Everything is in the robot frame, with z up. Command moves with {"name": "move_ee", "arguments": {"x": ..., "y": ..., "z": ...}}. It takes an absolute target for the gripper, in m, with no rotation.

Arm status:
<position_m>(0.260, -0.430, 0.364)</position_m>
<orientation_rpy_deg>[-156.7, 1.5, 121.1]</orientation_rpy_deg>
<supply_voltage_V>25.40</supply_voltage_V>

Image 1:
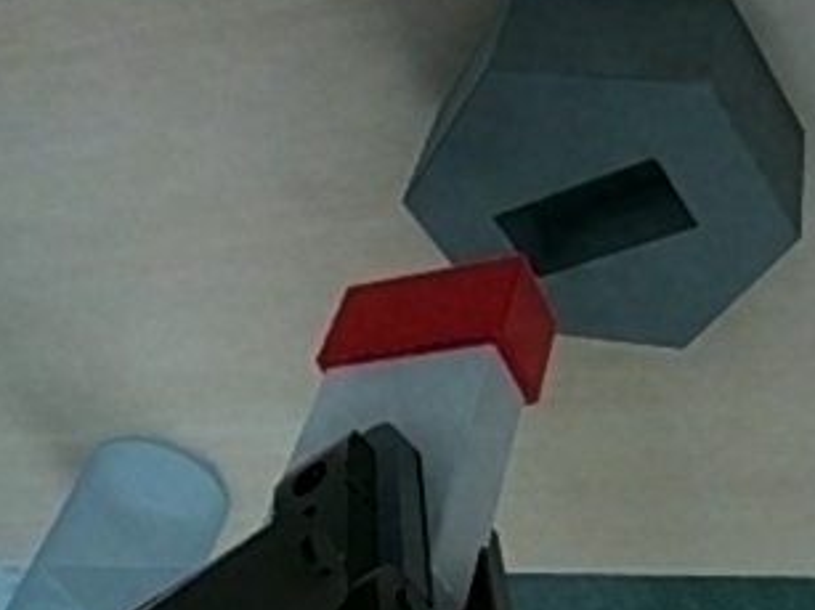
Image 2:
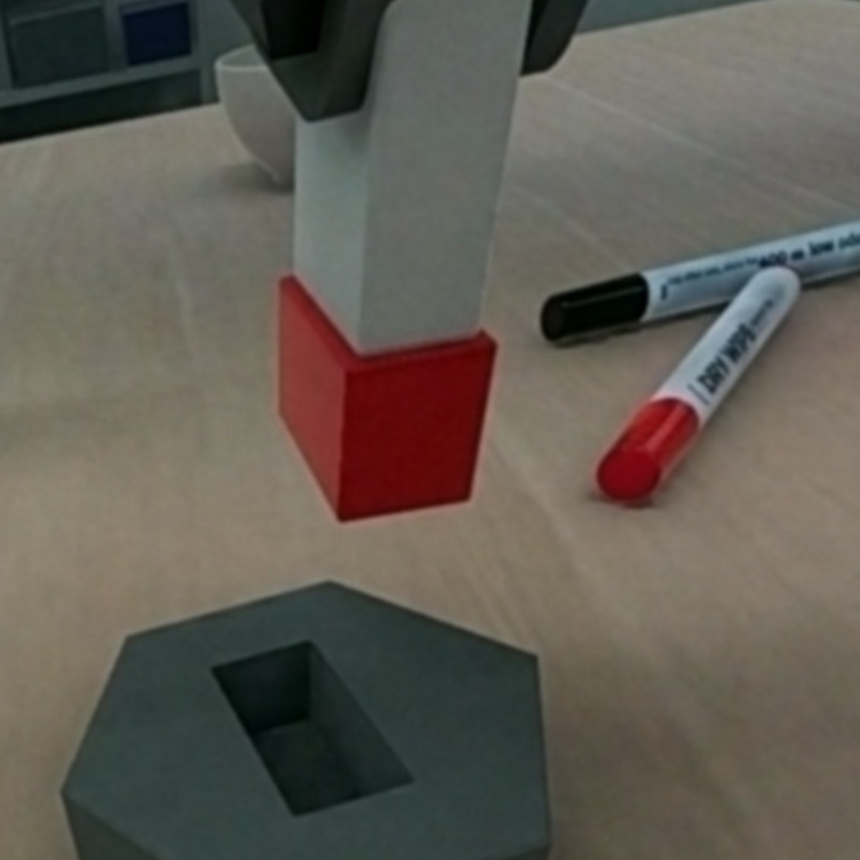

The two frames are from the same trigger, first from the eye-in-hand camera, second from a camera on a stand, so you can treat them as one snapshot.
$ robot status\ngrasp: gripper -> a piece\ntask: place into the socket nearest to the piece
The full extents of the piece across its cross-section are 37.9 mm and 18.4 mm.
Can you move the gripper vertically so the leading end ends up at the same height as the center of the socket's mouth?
{"name": "move_ee", "arguments": {"x": 0.260, "y": -0.430, "z": 0.329}}

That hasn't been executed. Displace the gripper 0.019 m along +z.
{"name": "move_ee", "arguments": {"x": 0.260, "y": -0.430, "z": 0.383}}
